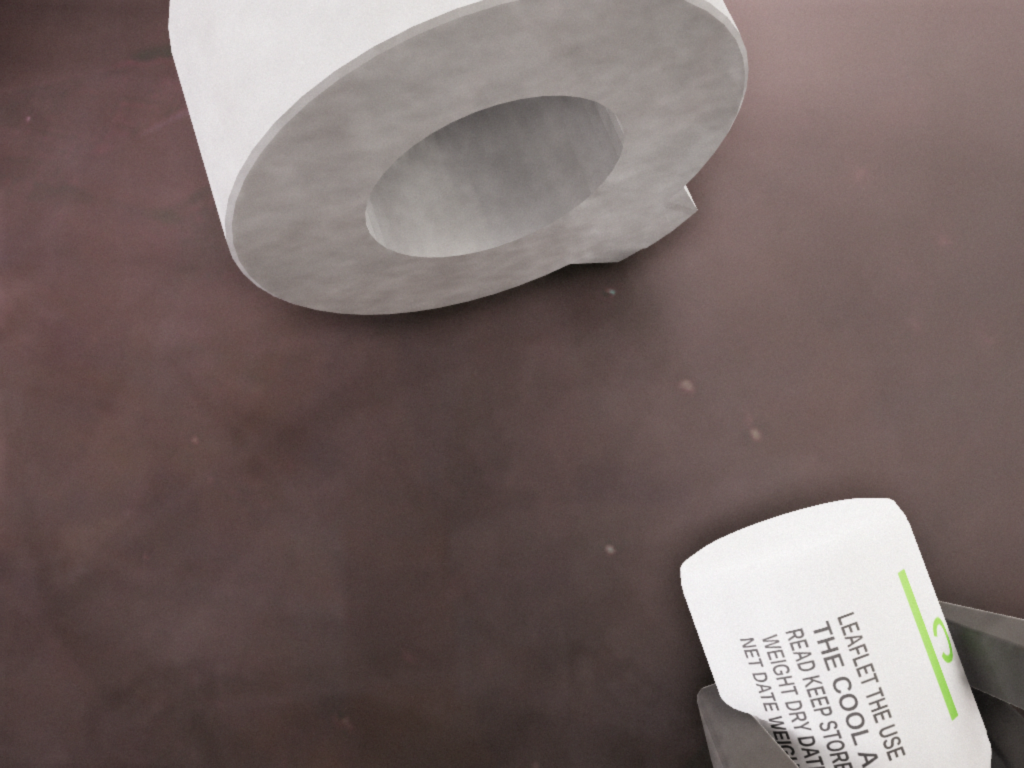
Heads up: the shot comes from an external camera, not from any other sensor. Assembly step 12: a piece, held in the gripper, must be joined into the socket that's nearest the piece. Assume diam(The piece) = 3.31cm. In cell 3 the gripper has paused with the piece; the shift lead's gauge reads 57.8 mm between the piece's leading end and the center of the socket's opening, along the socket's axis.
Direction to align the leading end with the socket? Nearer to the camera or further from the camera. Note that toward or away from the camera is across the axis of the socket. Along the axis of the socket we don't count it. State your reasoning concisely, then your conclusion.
Leading end at (782, 529), socket at (496, 184)
Gap along the axis ≈ 57.8 mm
Pushed straight in, it lands at (635, 195)
Its miss has a component of 65.0 px further from the camera
Scale that way ≈ 2.96 px/mm
Offset = 65.0 / 2.96 = 22.0 mm
Answer: nearer
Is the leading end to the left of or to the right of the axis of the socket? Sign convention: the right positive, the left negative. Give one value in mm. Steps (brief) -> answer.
Leading end at (782, 529), socket at (496, 184)
Gap along the axis ≈ 57.8 mm
Pushed straight in, it lands at (635, 195)
Its miss has a component of 123.2 px to the right
Scale that way ≈ 6.59 px/mm
Offset = 123.2 / 6.59 = 18.7 mm
Answer: 18.7
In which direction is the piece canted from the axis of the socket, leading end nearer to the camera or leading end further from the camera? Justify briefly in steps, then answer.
If it were straight, the piece would be seen about 85° from end-on
It's seen about 99° from end-on
Its tail end leans 99 - 85 = 14° further from the camera, so its leading end points nearer to the camera
Answer: nearer
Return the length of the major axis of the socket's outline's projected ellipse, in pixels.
274
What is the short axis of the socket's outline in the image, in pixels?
133
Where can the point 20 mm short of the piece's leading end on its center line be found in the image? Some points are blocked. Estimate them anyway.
(831, 661)
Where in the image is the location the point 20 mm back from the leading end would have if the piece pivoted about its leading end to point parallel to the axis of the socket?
(842, 664)
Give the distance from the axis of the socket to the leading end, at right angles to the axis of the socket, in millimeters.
28.8
